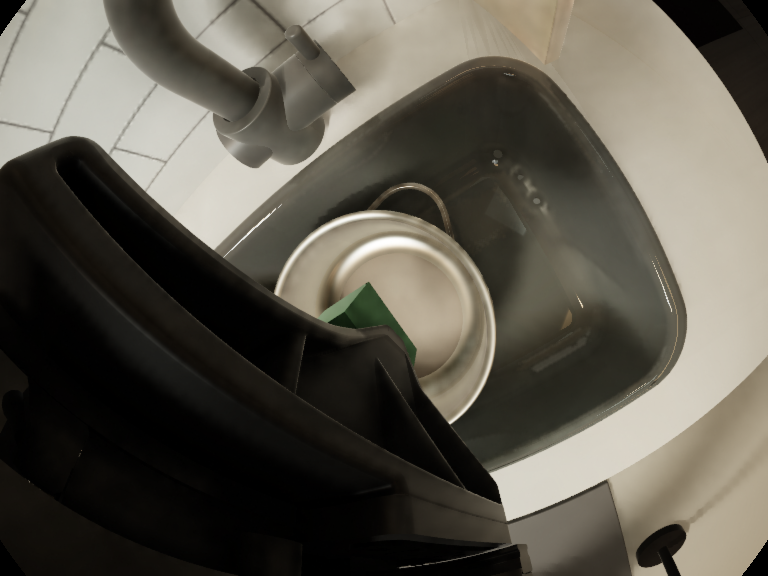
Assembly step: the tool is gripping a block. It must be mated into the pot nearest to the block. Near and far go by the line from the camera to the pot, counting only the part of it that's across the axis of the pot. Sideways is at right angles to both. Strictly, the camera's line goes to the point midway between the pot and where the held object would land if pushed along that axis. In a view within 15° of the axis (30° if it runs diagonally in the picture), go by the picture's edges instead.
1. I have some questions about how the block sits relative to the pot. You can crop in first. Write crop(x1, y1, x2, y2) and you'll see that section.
crop(110, 70, 580, 540)
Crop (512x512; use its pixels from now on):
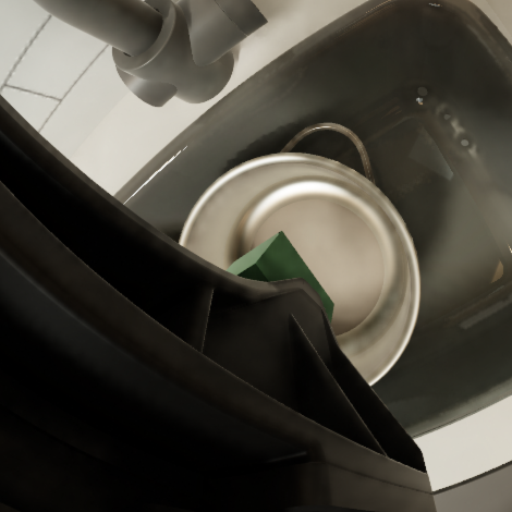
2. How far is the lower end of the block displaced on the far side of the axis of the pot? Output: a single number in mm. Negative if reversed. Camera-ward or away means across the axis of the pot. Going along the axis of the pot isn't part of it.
-5.4
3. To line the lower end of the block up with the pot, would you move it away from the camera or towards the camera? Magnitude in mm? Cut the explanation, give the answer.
away, 5.4 mm
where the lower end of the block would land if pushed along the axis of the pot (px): [290, 279]
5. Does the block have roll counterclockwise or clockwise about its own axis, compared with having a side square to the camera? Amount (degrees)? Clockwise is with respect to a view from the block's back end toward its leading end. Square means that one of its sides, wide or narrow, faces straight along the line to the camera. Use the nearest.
clockwise, 29°
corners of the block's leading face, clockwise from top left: [233, 261], [281, 230], [334, 304], [285, 329]
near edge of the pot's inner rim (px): [397, 223]
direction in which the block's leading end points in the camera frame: [0.17, -0.29, 0.94]
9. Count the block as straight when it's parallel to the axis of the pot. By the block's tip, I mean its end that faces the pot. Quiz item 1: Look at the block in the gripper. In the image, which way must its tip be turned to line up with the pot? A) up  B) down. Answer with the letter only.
B
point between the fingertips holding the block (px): [274, 304]
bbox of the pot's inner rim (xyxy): [179, 159, 414, 401]
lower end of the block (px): [283, 283]
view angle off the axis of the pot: 24°
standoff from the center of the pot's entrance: 9.0 mm
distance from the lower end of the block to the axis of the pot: 5.8 mm
